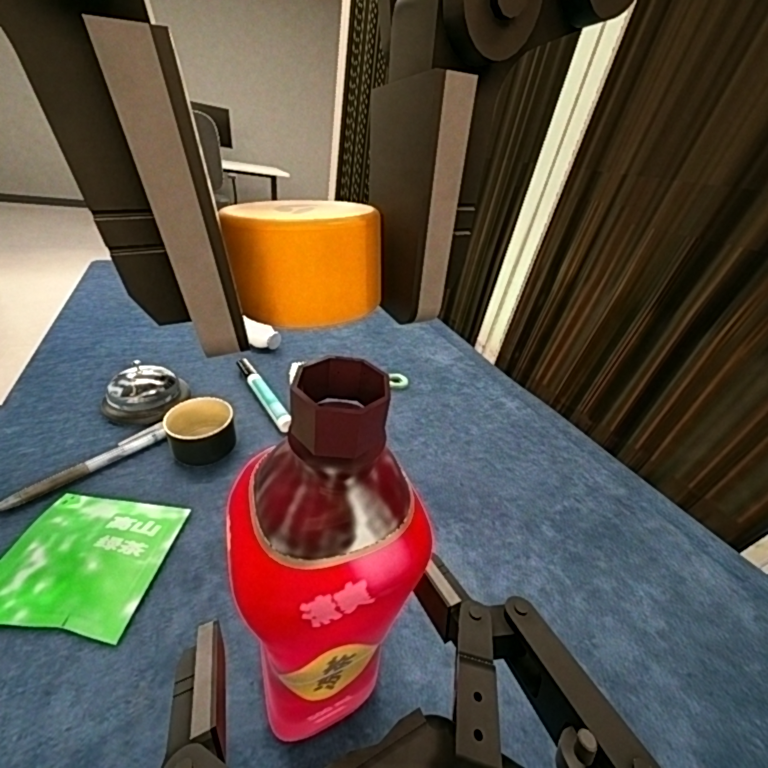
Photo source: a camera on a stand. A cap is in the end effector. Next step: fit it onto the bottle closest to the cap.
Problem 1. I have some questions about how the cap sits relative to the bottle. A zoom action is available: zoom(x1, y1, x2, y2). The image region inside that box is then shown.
zoom(70, 170, 410, 510)
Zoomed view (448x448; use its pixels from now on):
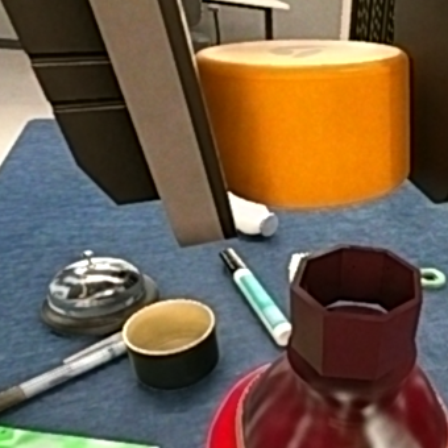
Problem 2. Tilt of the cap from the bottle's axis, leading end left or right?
right
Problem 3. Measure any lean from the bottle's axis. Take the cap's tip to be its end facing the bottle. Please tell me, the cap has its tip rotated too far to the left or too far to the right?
Too far to the right.
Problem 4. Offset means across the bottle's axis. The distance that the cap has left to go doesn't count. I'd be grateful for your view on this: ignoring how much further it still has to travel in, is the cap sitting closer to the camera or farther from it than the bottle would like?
farther
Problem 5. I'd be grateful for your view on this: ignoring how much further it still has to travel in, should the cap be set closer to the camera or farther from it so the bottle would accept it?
closer
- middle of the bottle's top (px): [359, 278]
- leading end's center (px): [318, 171]
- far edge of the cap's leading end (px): [323, 143]
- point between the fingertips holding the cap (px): [327, 154]
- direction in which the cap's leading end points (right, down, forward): [-0.02, 0.82, 0.57]
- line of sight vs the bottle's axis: 55°
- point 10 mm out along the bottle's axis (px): [363, 230]
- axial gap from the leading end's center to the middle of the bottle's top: 0.0177 m
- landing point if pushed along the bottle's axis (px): [316, 259]
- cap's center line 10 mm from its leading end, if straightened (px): [319, 108]
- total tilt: 7°
